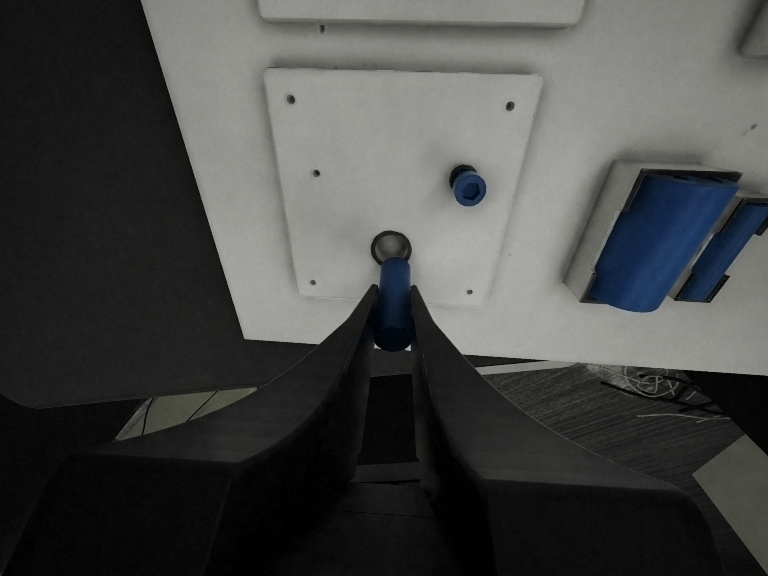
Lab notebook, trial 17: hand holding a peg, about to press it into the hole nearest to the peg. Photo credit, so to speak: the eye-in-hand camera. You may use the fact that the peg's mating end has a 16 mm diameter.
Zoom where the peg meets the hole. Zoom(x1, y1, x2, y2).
zoom(310, 220, 470, 380)
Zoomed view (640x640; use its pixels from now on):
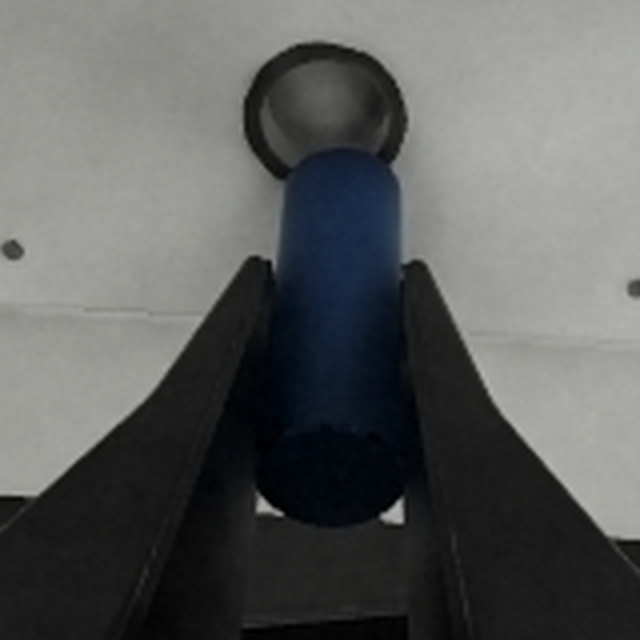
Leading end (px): (342, 195)
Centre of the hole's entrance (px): (324, 121)
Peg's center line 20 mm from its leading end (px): (336, 290)
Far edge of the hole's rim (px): (319, 178)
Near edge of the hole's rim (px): (330, 60)
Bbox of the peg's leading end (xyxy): [283, 145, 401, 242]
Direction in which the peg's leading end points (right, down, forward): [0.07, -0.63, 0.77]
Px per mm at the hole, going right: 7.5
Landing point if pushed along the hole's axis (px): (343, 182)

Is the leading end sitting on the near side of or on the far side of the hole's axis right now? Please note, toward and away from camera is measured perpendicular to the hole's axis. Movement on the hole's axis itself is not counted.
Far side

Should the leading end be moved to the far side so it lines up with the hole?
No

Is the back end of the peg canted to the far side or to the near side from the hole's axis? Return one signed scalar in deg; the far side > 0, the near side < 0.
6

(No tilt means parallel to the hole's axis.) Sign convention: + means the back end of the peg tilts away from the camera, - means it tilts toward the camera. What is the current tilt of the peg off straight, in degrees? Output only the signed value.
+6
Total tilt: 7°
